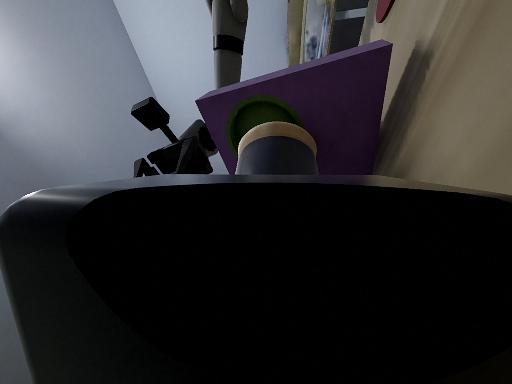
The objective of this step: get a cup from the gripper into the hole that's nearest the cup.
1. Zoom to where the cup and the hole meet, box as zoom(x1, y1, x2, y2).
zoom(180, 10, 380, 210)
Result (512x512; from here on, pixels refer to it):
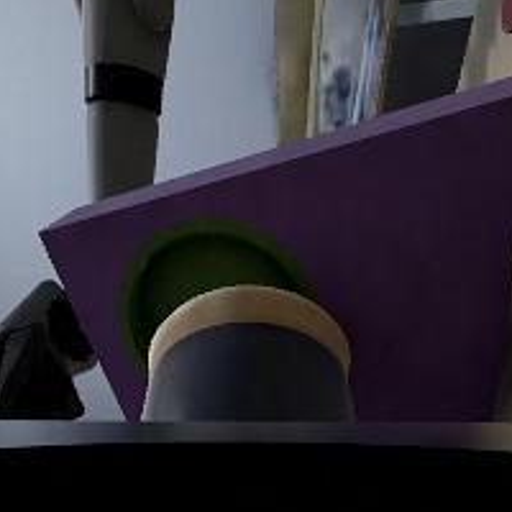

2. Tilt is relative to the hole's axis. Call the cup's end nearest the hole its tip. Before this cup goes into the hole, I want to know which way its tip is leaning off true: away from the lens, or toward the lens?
Toward the lens

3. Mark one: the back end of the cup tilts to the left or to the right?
right

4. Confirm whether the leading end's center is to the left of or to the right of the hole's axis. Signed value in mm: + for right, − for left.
18

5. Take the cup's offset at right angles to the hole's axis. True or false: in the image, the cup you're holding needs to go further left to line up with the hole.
True
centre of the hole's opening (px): [215, 333]
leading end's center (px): [247, 365]
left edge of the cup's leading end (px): [151, 344]
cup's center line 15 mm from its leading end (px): [246, 393]
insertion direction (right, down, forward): [0.27, -0.68, 0.68]
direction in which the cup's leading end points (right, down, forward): [0.08, -0.86, 0.50]
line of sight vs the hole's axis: 31 degrees
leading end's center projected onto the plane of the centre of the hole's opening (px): [254, 345]
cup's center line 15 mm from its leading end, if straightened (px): [239, 385]
